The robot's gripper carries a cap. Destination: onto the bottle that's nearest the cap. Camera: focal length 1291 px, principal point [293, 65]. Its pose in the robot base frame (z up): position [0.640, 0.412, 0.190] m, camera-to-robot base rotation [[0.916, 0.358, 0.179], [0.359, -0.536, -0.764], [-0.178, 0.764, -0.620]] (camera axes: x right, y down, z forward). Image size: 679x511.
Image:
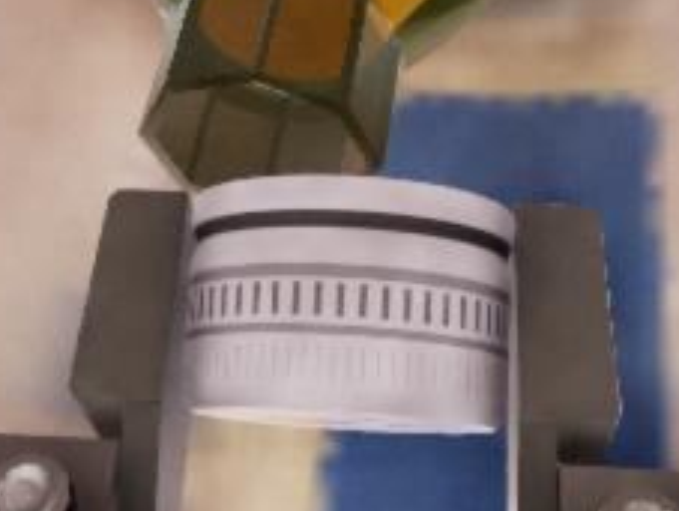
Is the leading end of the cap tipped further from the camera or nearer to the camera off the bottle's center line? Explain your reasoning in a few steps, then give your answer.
If it were straight, the cap would be seen about 58° from end-on
It's seen about 78° from end-on
Its back end leans 78 - 58 = 20° further from the camera, so its leading end points nearer to the camera
So: nearer
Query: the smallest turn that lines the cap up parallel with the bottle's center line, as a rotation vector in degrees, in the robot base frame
[-17, -13, 0]
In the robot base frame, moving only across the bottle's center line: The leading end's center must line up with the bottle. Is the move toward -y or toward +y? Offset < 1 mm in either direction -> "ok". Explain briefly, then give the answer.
Move to the right ≈ -9.7 mm, along [0.96, 0.26, 0.00]
Move further from the camera ≈ 1.0 mm, along [0.26, -0.96, 0.00]
y: -9.7 × 0.26 + 1.0 × -0.96 = -3.5 mm
So: -y
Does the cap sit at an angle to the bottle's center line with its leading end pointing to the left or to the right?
left
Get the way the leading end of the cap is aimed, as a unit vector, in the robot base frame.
[-0.23, 0.29, -0.93]
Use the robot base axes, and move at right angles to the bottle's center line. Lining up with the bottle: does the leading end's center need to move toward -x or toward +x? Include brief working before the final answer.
Move to the right ≈ -9.7 mm, along [0.96, 0.26, 0.00]
Move further from the camera ≈ 1.0 mm, along [0.26, -0.96, 0.00]
x: -9.7 × 0.96 + 1.0 × 0.26 = -9.1 mm
So: -x
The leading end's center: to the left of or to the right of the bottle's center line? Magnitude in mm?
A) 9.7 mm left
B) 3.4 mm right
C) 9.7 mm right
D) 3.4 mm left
C
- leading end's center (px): [352, 213]
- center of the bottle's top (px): [259, 150]
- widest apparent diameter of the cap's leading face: 318 px
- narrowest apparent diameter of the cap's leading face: 68 px
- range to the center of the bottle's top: 12.3 cm
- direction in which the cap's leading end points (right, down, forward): [0.06, -0.95, 0.32]
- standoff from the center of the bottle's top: 5.4 mm
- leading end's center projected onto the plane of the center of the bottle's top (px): [361, 165]
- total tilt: 21°
